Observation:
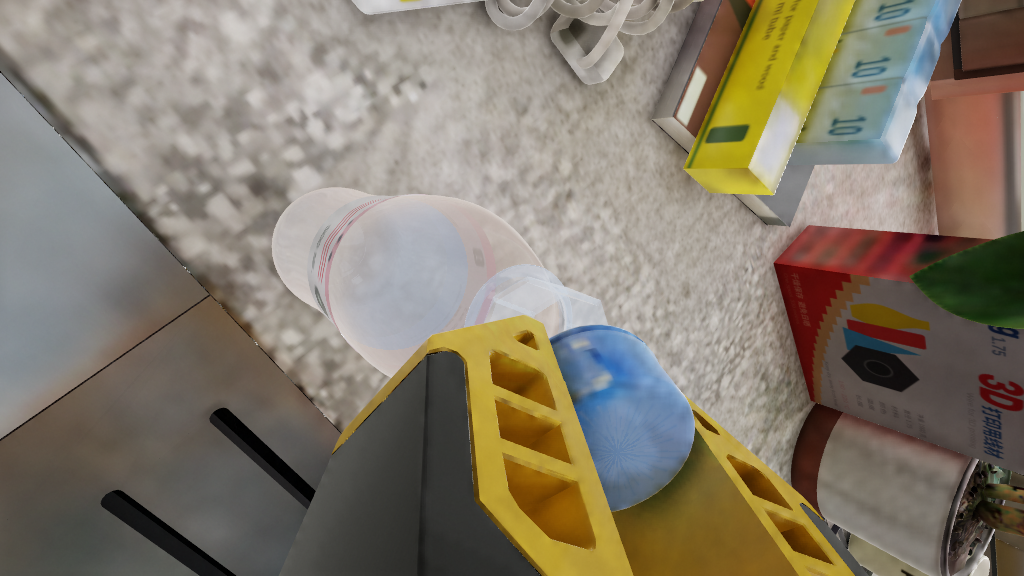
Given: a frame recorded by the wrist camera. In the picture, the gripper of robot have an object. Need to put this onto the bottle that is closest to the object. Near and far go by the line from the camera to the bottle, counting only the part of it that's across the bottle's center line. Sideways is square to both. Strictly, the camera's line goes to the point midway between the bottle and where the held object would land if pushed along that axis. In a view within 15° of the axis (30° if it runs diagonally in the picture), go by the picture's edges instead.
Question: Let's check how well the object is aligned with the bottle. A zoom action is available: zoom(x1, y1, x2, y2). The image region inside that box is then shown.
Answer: zoom(400, 270, 690, 560)
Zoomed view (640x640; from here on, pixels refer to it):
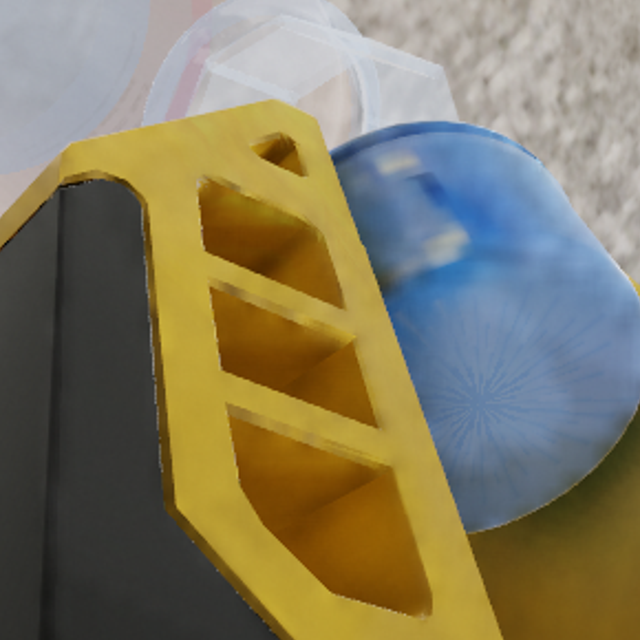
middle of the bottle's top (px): (368, 172)
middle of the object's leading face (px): (405, 266)
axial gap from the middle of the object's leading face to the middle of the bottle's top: 8 mm
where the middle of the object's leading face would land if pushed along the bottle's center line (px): (355, 241)
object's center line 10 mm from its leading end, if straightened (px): (479, 305)
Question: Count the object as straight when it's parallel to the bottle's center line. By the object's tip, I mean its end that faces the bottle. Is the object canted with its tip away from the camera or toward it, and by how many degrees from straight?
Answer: Tip away from the camera, 12°
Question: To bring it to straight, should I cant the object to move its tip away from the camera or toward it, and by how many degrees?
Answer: Tip toward the camera, 12°
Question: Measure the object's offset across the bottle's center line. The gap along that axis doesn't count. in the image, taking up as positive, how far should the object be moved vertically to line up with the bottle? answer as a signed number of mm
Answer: +7 mm
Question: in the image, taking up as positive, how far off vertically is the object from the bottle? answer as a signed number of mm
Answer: -7 mm
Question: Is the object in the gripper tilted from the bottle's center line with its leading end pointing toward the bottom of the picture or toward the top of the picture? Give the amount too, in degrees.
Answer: up, 21 degrees
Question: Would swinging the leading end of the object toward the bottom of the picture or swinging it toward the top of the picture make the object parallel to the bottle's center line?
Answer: down
